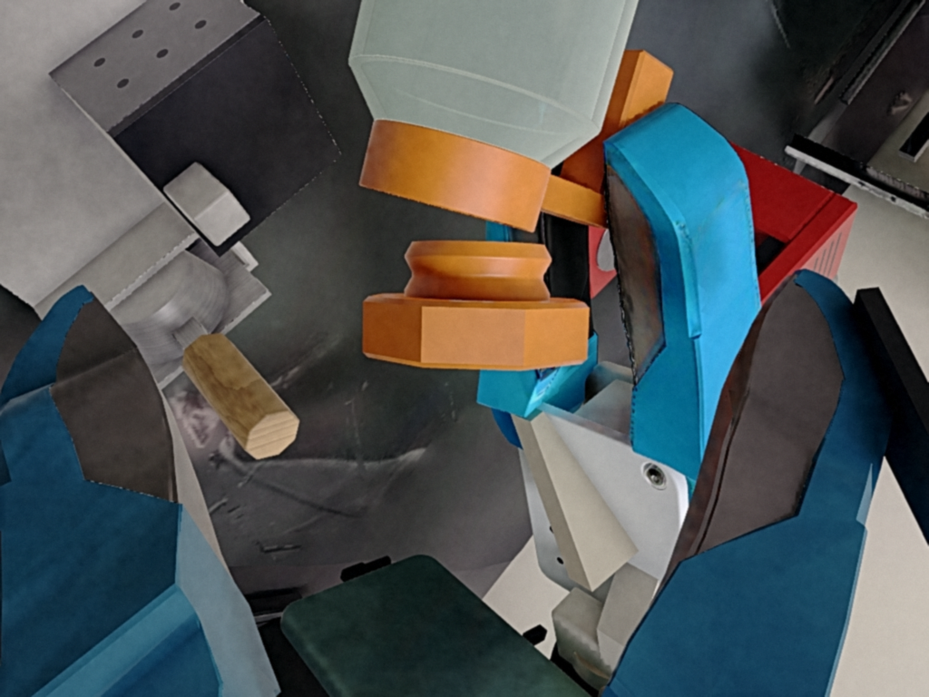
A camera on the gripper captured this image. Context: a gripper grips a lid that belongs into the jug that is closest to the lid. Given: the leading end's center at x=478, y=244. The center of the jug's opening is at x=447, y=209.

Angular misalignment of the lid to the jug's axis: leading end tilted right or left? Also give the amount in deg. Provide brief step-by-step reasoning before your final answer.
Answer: Leading end at x=478, y=244
20 mm back along its center line: x=475, y=341
If it were straight, that would be at x=453, y=336
The difference has a component of 22.1 px right
At about 4.77 px/mm, that's 22.1 / 4.77 = 4.6 mm
Its tail end leans asin(4.6 / 20) = 13° that way, so its leading end points left
So: left, 13°

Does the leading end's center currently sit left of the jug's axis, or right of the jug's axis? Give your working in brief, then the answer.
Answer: Leading end at x=478, y=244, jug at x=447, y=209
Gap along the axis ≈ 5.2 mm
Pushed straight in, it lands at x=484, y=219
Its miss has a component of 39.1 px right
Scale that way ≈ 4.69 px/mm
Offset = 39.1 / 4.69 = 8.3 mm
So: right

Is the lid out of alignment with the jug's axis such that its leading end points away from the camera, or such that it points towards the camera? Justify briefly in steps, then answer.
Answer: If it were straight, the lid would be seen about 92° from end-on
It's seen about 88° from end-on
Its tail end leans 92 - 88 = 4° towards the camera, so its leading end points away from the camera
So: away

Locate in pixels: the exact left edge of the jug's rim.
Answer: x=378, y=190

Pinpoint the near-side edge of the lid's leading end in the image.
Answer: x=479, y=241

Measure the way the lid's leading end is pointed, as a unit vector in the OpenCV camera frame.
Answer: [0.03, -0.99, -0.11]

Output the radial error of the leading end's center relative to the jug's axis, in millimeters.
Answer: 16.3 mm
